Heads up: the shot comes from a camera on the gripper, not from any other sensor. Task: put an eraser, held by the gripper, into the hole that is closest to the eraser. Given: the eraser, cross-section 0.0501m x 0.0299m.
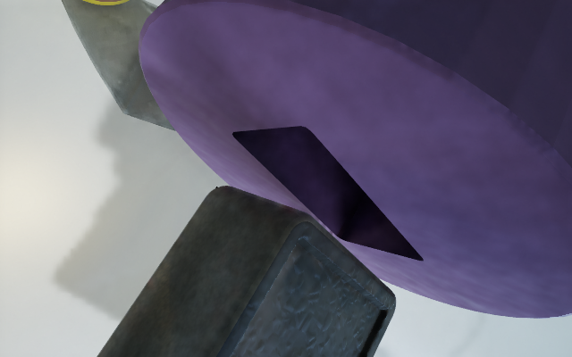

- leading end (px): [314, 240]
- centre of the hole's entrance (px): [327, 197]
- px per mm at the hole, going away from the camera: 1.3
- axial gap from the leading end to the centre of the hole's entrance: 11 mm
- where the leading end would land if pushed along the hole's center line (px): [335, 205]
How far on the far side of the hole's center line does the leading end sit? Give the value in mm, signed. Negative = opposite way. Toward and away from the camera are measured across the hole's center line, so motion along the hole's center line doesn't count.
+2
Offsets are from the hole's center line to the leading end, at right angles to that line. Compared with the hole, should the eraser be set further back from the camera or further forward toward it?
Further forward
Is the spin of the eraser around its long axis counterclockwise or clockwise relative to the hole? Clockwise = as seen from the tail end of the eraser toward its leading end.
clockwise
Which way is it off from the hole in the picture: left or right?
Right
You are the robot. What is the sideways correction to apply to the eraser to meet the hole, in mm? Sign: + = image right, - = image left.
-3 mm
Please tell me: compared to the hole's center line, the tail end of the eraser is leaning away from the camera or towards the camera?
away
